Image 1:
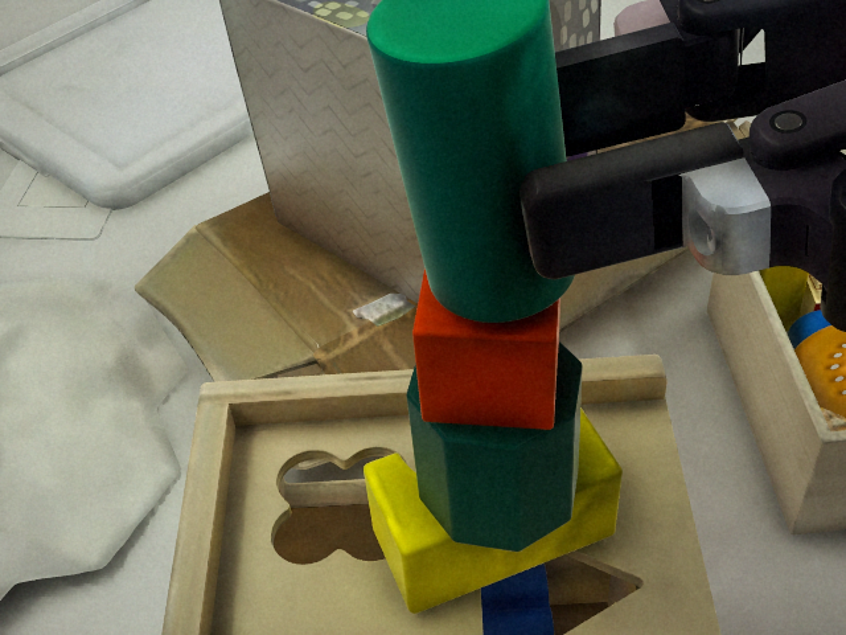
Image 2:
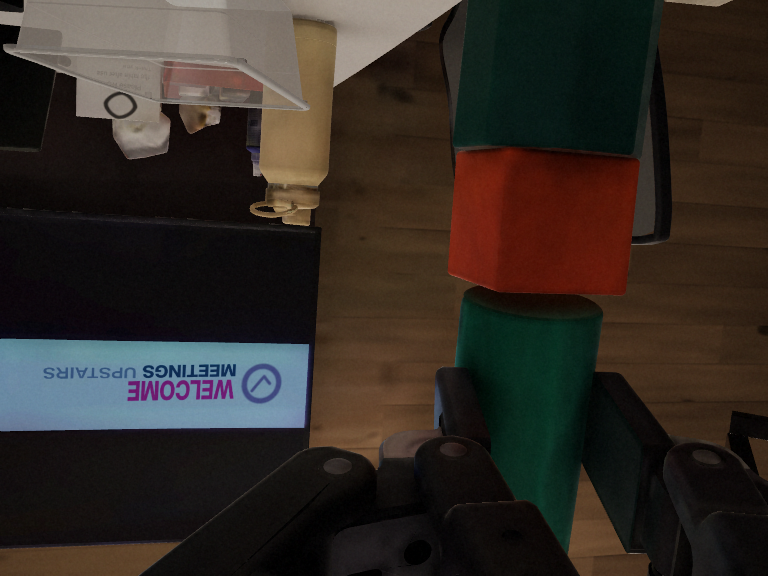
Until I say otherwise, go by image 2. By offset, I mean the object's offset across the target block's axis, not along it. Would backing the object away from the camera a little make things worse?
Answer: No
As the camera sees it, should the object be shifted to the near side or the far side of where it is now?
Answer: the far side
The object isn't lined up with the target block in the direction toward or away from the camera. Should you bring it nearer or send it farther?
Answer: Farther
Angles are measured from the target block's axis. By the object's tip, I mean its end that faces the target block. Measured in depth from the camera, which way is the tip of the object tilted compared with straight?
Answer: Toward the camera
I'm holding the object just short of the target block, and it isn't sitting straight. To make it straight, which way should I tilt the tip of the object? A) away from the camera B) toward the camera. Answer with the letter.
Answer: A
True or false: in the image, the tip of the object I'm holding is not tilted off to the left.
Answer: True
